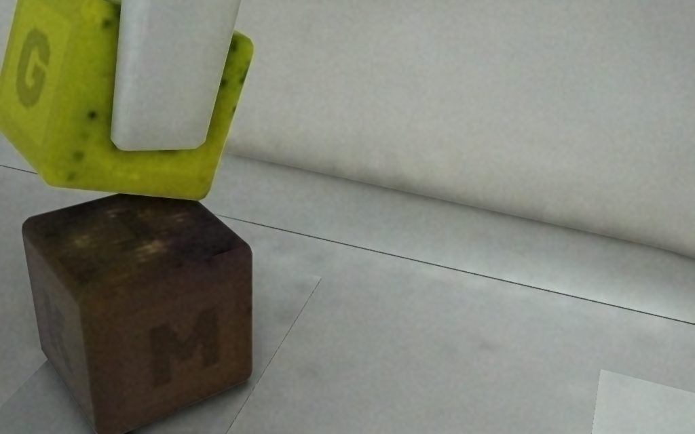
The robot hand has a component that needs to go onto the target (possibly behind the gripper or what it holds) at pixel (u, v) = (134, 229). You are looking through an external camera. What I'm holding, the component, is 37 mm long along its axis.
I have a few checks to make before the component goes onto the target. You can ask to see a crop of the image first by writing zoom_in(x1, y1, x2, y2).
zoom_in(0, 34, 400, 434)
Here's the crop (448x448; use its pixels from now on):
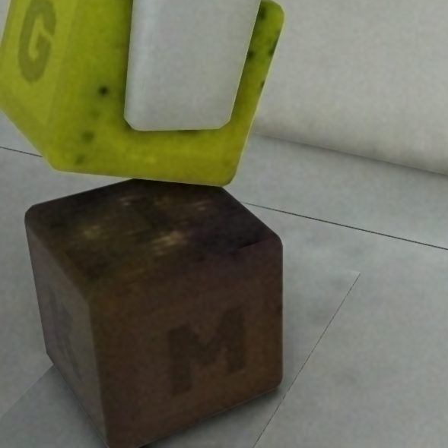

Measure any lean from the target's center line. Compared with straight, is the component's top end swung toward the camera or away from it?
The top end is swung away from the camera.

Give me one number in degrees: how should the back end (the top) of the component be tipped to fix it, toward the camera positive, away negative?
+8°

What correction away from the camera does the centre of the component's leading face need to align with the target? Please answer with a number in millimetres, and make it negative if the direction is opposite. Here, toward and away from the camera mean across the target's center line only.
-15.2

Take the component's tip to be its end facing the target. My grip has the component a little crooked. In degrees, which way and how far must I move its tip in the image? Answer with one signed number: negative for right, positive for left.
-19°

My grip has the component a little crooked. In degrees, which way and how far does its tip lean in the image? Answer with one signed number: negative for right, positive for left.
19°

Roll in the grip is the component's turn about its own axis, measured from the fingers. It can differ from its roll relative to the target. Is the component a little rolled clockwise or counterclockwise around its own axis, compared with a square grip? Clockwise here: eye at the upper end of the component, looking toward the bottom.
counterclockwise

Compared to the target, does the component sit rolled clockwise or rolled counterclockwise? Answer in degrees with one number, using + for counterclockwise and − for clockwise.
0

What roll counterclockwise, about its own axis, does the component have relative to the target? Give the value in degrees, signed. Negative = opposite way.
0
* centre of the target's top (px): (151, 218)
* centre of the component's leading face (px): (109, 146)
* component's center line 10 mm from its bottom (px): (122, 97)
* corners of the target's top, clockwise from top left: (22, 203), (194, 158), (283, 234), (94, 296)
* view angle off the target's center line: 59°
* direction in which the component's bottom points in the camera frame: [-0.33, 0.90, 0.27]
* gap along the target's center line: 8.0 mm
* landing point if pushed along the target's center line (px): (113, 182)
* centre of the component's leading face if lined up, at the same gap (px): (147, 180)
